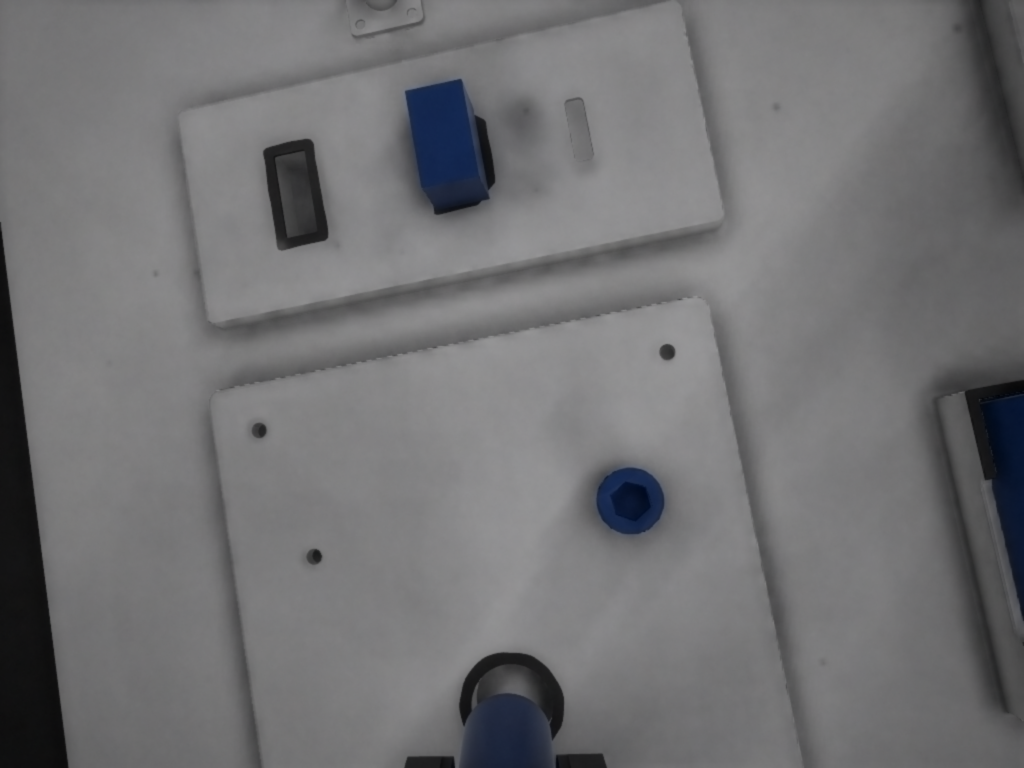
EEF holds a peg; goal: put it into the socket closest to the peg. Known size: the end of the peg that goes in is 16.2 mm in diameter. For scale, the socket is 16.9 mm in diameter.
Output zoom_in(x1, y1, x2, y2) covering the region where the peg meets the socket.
zoom_in(440, 608, 600, 768)
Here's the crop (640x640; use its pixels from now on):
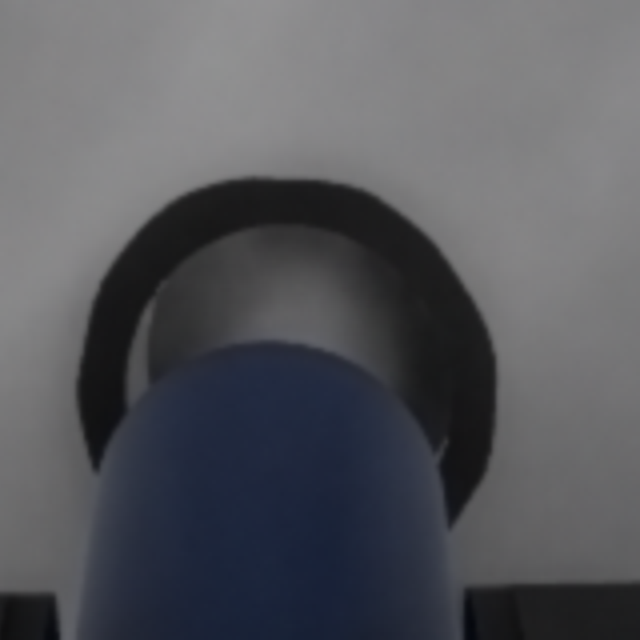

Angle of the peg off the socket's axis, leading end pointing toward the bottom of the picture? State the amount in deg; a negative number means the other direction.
-6

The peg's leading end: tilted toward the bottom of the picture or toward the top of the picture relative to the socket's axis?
Up

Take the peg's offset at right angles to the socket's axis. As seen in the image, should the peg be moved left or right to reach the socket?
Left

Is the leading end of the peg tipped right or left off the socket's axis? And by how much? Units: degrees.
6° left
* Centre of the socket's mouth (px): [288, 392]
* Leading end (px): [268, 513]
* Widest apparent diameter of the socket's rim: 337 px
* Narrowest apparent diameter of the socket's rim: 322 px
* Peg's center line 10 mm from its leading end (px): [267, 594]
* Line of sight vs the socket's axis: 14°

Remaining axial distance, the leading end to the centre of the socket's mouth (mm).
Hard to tell when looking along the axis: about 11 to 34 mm. A look from the side would help.
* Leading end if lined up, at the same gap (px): [228, 511]
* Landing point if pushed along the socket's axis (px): [323, 394]
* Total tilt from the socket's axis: 8°
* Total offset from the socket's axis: 2 mm
